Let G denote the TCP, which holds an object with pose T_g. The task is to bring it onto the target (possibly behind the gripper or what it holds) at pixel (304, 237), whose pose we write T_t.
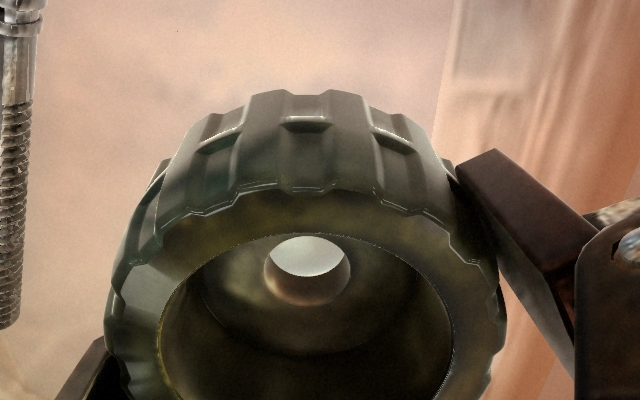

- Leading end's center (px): [307, 241]
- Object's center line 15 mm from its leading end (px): [306, 291]
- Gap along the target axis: 1.9 mm
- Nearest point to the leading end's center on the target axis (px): [305, 243]
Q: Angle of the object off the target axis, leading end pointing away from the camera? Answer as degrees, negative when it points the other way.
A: 1
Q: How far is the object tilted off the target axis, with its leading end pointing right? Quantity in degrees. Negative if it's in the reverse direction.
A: 4
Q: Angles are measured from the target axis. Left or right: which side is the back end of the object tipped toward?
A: Left
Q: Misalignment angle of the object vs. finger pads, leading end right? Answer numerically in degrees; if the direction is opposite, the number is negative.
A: 4
